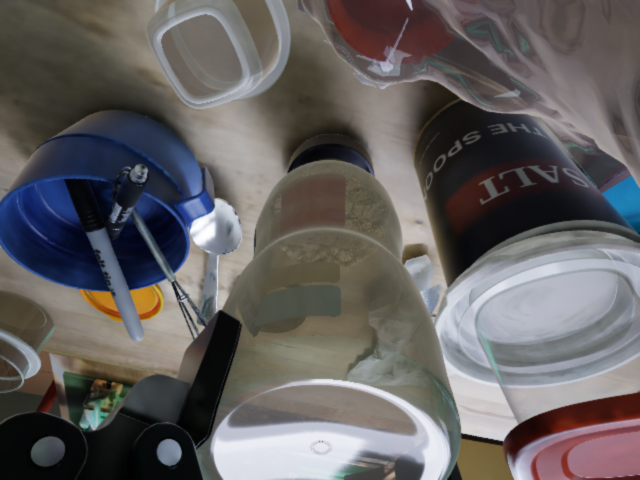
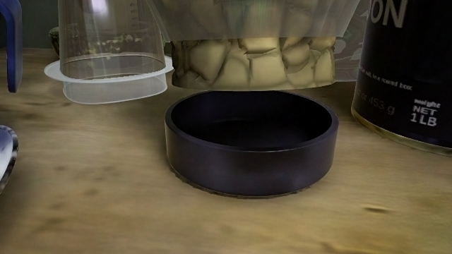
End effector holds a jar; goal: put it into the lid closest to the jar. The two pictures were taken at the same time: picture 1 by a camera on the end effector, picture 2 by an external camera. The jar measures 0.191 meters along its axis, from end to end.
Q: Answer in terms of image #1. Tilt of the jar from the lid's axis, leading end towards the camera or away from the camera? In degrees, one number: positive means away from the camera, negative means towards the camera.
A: 11
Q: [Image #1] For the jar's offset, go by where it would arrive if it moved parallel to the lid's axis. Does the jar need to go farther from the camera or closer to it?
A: Closer to the camera, by 2.7 mm.
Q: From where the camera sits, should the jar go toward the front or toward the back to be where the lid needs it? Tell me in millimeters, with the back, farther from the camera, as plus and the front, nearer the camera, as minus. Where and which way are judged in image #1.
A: -2.7 mm
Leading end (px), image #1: (329, 197)
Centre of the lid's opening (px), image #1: (330, 184)
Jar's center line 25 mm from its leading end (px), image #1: (329, 212)
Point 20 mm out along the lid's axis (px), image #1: (330, 200)
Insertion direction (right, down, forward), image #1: [0.03, -0.64, 0.77]
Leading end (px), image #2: (252, 81)
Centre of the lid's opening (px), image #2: (250, 112)
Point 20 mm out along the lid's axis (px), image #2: (252, 59)
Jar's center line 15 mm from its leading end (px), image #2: (252, 38)
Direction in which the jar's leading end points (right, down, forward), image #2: [0.02, 0.97, 0.23]
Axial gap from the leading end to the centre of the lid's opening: 12.8 mm
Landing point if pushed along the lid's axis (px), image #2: (251, 114)
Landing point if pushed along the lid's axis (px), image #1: (330, 187)
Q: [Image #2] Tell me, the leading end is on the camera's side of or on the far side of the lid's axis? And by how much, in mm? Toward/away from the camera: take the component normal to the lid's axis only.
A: 2.7 mm to the camera's side
